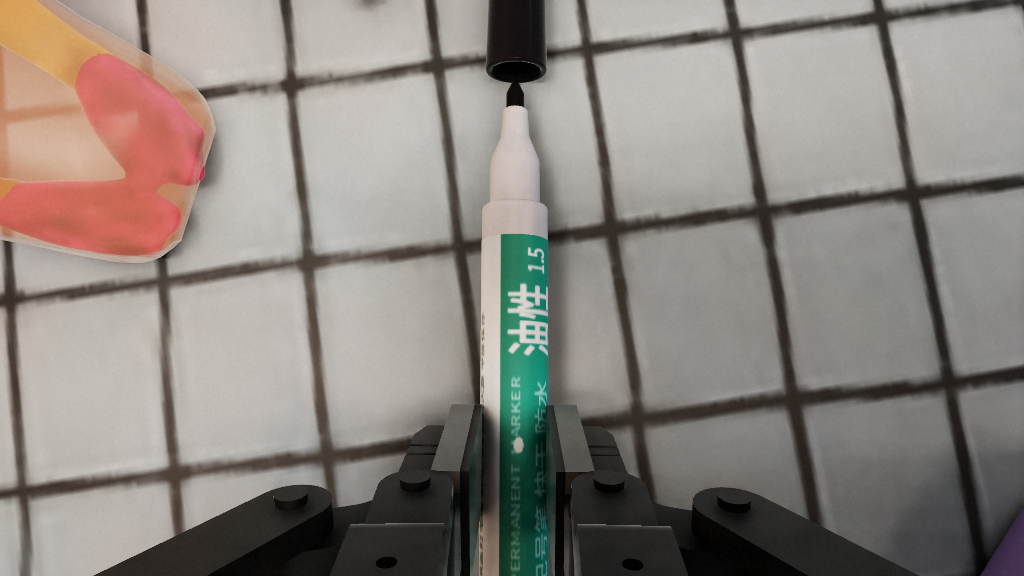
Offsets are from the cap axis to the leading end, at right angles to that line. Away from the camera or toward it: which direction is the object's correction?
Away from the camera.
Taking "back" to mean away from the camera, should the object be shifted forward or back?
back
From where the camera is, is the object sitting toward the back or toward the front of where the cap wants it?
front
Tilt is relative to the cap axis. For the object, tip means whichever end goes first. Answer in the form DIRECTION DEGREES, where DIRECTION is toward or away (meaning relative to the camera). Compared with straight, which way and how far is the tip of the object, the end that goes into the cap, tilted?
away 4
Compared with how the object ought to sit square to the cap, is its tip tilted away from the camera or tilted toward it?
Away from the camera
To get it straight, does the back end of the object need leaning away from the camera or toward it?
Away from the camera
